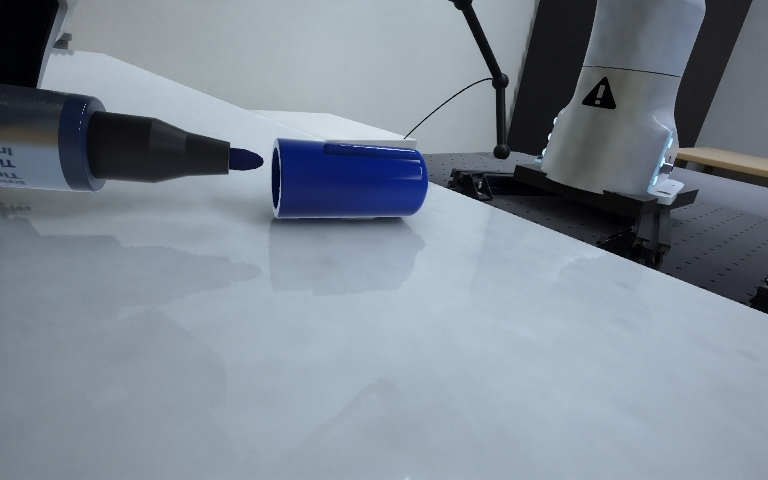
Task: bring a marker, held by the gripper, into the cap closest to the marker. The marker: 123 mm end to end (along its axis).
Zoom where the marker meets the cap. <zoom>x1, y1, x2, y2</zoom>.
<zoom>120, 50, 310, 240</zoom>
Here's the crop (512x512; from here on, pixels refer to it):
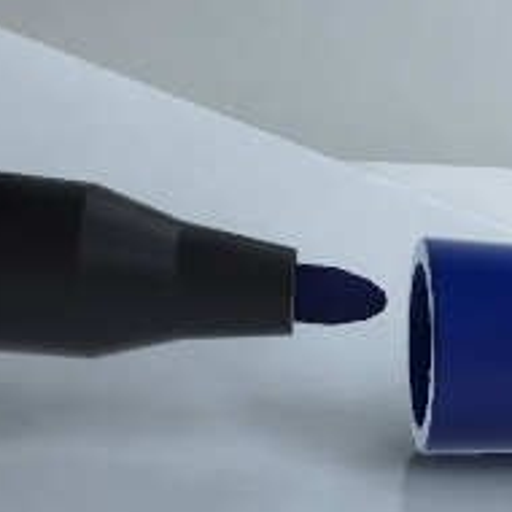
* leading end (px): (387, 301)
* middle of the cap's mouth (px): (419, 346)
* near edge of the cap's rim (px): (431, 348)
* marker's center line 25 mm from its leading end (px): (34, 266)
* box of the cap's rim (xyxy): [408, 262, 431, 428]
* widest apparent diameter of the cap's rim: 167 px
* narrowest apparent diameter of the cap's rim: 22 px
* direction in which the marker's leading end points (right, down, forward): [0.95, 0.05, 0.31]
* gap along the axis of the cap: 2.7 mm
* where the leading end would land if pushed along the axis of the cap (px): (421, 303)
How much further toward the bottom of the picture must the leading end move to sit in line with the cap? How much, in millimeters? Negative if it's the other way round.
+3.5
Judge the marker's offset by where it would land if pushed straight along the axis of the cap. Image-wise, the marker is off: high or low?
High
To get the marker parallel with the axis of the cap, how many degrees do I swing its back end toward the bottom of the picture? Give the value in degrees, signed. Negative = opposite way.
+3
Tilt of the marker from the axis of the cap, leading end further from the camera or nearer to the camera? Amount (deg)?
nearer, 4°
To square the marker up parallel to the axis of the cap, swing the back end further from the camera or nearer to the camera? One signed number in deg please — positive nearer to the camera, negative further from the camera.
+4
